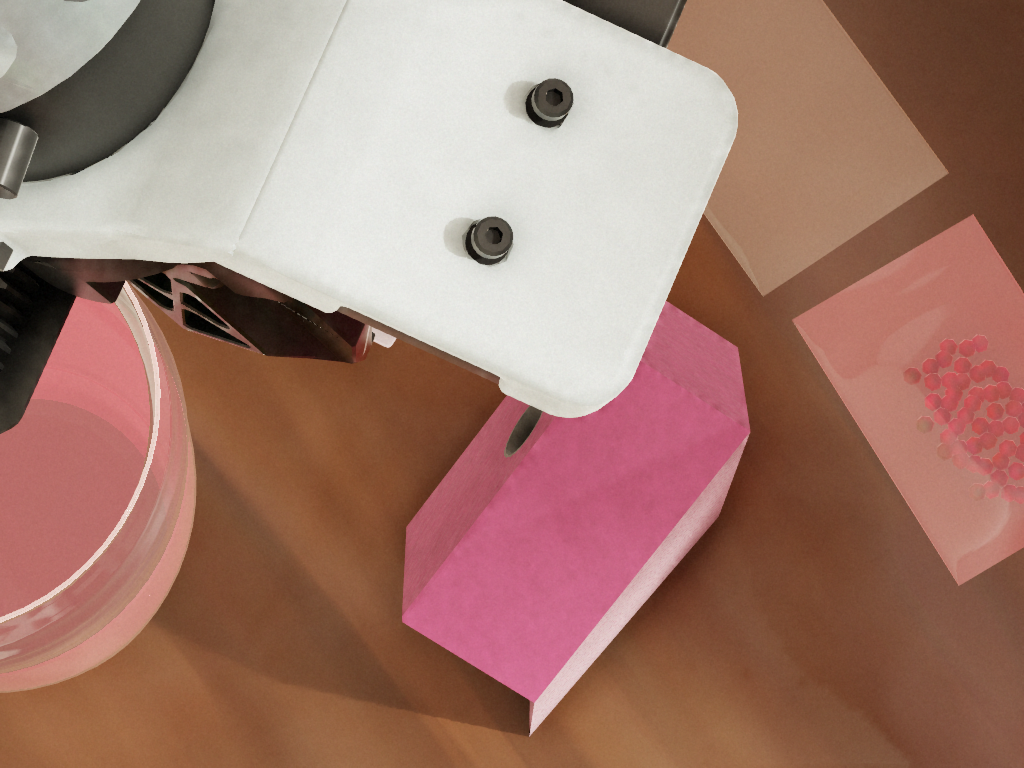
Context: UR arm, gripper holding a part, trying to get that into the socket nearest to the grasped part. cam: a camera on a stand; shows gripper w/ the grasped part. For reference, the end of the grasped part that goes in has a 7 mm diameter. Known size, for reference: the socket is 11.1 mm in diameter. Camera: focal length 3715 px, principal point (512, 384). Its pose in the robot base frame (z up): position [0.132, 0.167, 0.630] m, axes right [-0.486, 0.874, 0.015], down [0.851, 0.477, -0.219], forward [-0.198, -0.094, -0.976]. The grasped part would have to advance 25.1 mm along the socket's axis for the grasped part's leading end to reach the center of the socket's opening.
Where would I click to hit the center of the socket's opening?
(525, 426)

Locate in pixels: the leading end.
(398, 333)

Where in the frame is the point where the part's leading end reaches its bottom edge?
(389, 349)

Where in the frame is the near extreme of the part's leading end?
(397, 332)

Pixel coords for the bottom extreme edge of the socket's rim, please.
(506, 455)

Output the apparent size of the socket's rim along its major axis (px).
68

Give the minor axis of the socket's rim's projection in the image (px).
17

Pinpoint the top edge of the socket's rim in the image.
(543, 397)

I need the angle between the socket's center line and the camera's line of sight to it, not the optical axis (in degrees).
76

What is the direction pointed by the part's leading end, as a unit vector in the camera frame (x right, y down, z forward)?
[0.87, 0.49, -0.01]

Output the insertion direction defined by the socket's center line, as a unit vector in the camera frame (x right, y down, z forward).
[0.82, 0.52, 0.23]

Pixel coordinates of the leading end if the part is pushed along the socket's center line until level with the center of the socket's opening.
(525, 413)

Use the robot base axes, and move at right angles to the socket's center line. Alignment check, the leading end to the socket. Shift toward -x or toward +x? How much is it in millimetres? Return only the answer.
3 mm +x

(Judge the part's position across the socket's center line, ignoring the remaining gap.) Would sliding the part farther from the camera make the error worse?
Yes

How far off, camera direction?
5 mm too far from the camera.

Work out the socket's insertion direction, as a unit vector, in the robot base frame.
[0.00, 0.94, -0.33]

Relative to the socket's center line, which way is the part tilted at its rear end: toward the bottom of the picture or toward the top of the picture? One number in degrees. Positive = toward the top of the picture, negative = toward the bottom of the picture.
-3

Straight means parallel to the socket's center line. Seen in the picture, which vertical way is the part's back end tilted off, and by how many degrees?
Down, 3°

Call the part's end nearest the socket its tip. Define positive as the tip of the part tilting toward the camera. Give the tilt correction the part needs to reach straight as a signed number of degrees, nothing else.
-14

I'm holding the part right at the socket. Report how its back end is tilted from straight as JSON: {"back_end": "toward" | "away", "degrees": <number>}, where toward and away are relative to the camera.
{"back_end": "away", "degrees": 14}

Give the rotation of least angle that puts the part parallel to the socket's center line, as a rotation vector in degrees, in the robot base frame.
[-15, 0, 0]
